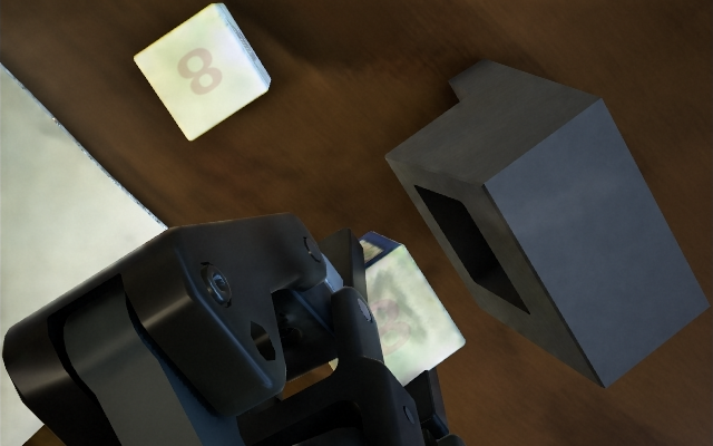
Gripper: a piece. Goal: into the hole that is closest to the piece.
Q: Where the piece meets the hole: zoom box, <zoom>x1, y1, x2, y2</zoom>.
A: <zoom>300, 50, 610, 360</zoom>
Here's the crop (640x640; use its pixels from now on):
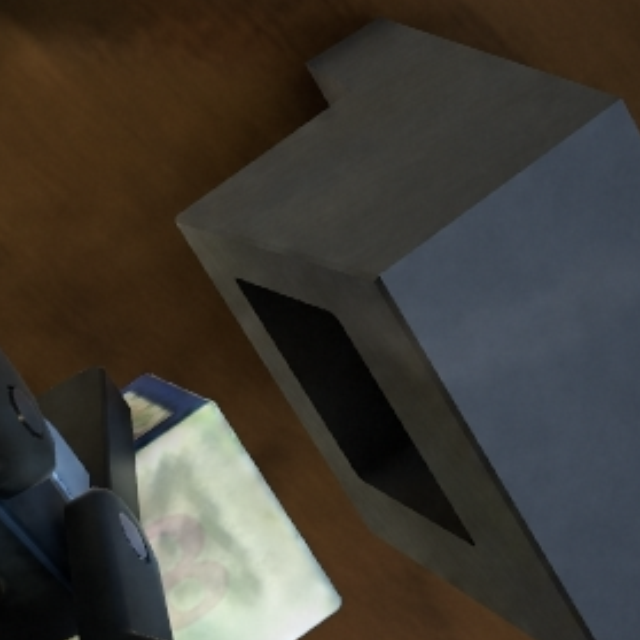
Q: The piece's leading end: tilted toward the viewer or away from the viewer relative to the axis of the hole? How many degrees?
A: 1° away
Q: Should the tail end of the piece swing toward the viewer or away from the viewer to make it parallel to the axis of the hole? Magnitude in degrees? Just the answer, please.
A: 1° away
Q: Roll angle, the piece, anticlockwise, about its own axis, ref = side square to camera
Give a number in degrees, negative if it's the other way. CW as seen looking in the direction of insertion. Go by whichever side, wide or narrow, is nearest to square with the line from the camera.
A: -18
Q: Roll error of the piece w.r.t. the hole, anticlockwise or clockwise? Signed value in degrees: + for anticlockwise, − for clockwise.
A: +5
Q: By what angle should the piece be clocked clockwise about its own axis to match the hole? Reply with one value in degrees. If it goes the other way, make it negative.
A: +5
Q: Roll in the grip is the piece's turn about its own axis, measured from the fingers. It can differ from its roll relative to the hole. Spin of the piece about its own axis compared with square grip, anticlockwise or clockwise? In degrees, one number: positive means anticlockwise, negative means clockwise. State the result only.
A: +9
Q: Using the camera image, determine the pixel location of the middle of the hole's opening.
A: [348, 404]
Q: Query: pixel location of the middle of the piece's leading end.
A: [242, 480]
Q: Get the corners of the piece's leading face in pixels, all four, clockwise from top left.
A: [148, 369], [214, 397], [348, 606], [266, 550]
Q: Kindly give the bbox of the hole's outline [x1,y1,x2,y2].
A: [232, 275, 478, 548]
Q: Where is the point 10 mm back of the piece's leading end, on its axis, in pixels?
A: [177, 527]
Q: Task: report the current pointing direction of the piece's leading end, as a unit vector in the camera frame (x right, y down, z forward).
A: [0.81, -0.57, 0.13]
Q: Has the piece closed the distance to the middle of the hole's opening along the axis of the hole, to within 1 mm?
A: no
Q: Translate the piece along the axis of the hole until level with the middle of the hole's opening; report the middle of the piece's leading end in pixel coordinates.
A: [352, 399]
